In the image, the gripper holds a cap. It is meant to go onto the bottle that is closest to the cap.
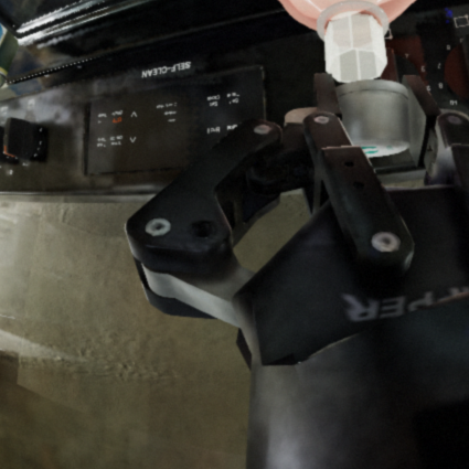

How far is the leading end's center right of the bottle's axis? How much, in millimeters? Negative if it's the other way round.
+4
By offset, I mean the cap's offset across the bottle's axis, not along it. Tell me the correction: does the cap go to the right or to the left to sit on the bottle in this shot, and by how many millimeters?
To the left, 4 millimeters
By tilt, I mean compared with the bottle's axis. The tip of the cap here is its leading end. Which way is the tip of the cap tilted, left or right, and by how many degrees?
Right, 2 degrees
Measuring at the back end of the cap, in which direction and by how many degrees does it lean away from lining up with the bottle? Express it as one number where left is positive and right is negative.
+2°
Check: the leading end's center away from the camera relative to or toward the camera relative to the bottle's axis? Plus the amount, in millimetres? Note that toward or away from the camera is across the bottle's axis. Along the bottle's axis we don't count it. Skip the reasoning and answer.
0 mm
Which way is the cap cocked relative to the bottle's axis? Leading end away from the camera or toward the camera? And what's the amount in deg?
11° toward
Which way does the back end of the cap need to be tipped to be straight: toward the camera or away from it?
The back end needs to be tipped toward the camera.
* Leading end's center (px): (368, 93)
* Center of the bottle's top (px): (356, 67)
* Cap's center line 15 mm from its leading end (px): (370, 129)
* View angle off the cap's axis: 69°
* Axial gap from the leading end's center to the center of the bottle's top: 14 mm
